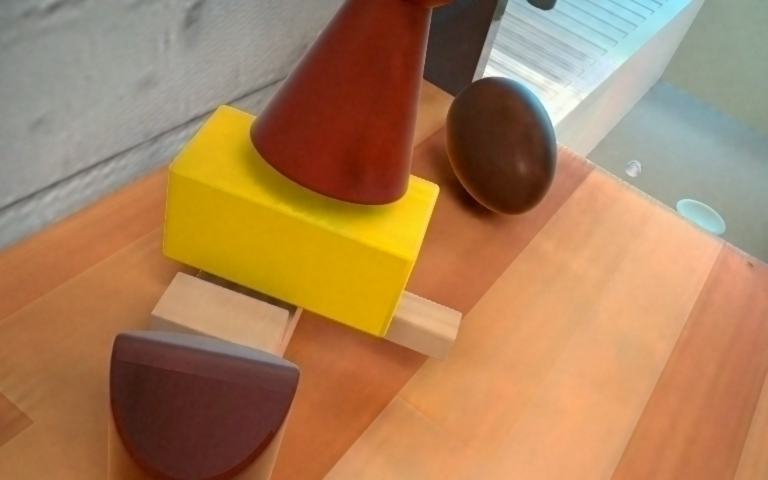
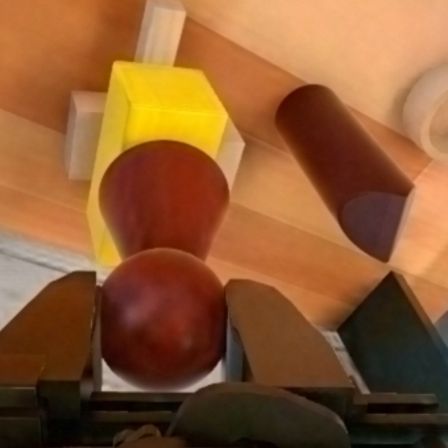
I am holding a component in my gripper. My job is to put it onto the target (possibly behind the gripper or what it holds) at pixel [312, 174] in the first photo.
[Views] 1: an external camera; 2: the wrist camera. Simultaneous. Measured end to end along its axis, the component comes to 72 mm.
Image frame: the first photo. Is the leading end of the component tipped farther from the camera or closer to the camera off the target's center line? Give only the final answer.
closer

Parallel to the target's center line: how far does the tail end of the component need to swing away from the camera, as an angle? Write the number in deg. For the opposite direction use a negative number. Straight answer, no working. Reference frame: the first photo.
-13

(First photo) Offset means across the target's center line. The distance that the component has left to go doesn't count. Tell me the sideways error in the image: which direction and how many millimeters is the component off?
Right, 2.9 mm

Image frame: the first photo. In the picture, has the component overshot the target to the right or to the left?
It has overshot to the right.

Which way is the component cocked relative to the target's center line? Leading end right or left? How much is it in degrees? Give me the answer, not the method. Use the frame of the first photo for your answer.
left, 7 degrees

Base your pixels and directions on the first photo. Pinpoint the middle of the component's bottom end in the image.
(329, 160)

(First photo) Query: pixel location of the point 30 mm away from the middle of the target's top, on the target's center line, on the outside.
(339, 65)

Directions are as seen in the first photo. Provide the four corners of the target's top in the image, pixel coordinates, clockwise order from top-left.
(221, 101), (442, 183), (417, 259), (166, 164)

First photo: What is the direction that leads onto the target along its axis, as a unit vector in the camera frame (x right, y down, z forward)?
[-0.25, 0.71, 0.66]

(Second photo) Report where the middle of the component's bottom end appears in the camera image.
(164, 198)

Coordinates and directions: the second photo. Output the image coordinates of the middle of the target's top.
(159, 195)

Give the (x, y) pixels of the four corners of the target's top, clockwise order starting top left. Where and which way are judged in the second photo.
(130, 104), (230, 114), (183, 269), (96, 267)

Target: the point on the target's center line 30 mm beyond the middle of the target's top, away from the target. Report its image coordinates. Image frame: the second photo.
(182, 259)

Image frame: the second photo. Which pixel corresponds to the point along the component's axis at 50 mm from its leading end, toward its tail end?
(162, 303)

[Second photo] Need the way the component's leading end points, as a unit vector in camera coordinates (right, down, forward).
[-0.02, -0.51, 0.86]

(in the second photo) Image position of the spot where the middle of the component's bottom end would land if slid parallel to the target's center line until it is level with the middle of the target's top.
(160, 187)

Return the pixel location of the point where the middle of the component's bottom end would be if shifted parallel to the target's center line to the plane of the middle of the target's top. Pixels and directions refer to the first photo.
(324, 178)

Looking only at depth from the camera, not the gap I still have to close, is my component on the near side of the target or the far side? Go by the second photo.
It's on the near side.

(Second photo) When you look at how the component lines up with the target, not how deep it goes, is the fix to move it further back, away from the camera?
Yes

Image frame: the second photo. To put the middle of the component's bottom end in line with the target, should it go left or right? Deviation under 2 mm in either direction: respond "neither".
neither

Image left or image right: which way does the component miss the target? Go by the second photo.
Image right
